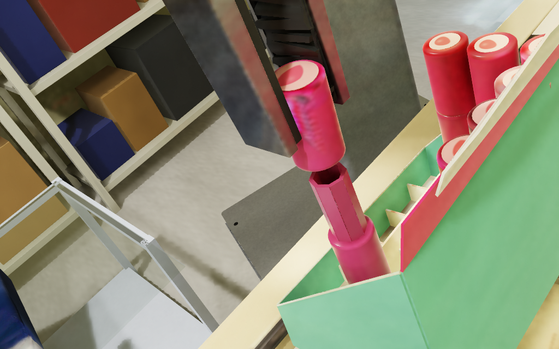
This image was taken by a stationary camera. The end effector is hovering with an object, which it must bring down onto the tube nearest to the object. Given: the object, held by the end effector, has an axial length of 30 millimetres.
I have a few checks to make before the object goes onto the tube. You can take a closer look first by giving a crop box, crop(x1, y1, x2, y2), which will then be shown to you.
crop(200, 30, 400, 230)
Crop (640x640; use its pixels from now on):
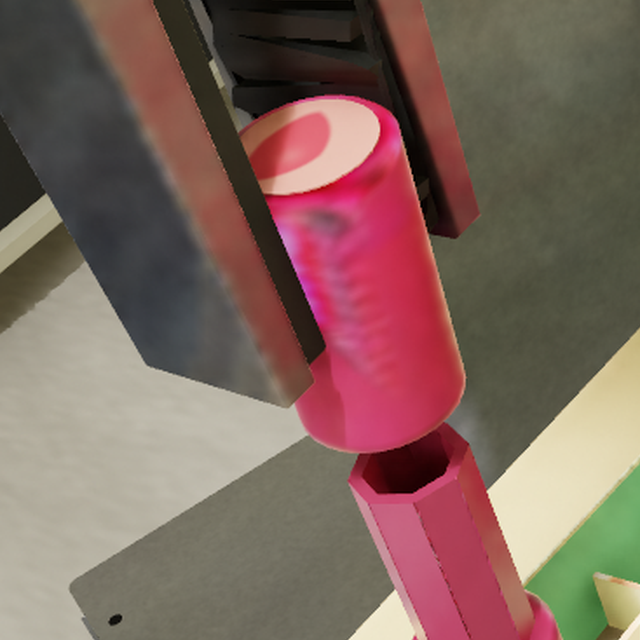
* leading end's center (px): (382, 395)
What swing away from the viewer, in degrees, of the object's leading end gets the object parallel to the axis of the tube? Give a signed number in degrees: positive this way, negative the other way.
-5
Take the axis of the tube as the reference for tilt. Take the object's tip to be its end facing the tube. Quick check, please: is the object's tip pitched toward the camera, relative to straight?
No
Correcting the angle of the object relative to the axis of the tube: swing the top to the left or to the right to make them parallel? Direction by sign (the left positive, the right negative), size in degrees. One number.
4
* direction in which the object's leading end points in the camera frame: [0.28, 0.70, 0.66]
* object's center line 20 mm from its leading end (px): (331, 236)
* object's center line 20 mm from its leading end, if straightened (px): (315, 232)
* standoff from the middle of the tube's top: 8.9 mm
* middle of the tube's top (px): (407, 462)
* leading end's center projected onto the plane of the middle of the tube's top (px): (408, 460)
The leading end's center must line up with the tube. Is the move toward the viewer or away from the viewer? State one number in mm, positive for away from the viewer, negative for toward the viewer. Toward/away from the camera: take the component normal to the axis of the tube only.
-0.2
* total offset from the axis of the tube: 0.3 mm
